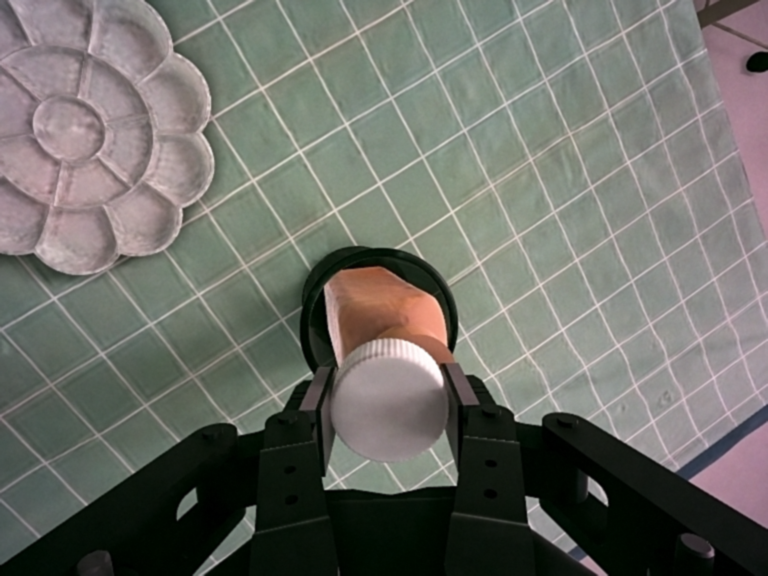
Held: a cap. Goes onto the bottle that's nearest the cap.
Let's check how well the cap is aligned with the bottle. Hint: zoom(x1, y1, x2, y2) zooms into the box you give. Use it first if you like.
zoom(260, 260, 510, 510)
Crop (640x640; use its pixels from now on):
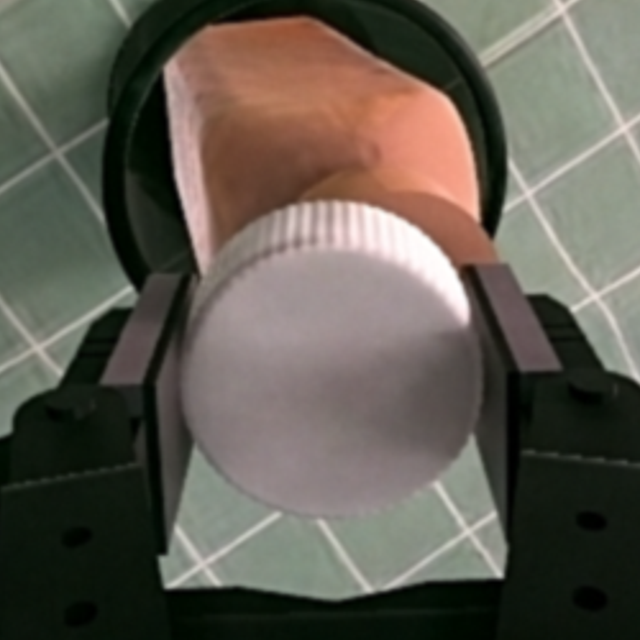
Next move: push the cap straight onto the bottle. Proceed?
Not yet. Swing the cap's back end 12° right and 2° up in the image, pivoting on its leading end. Shift the cap 11.8 mm right and 1.8 mm up in the image. Then slide it straight on.
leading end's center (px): (330, 333)
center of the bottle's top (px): (396, 299)
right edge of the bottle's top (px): (504, 291)
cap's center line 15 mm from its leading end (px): (331, 384)
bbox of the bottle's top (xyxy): [286, 191, 502, 404]
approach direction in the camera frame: [-0.20, -0.16, 0.97]
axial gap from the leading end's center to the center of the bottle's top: 6.0 mm
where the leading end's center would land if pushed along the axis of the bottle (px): (321, 317)
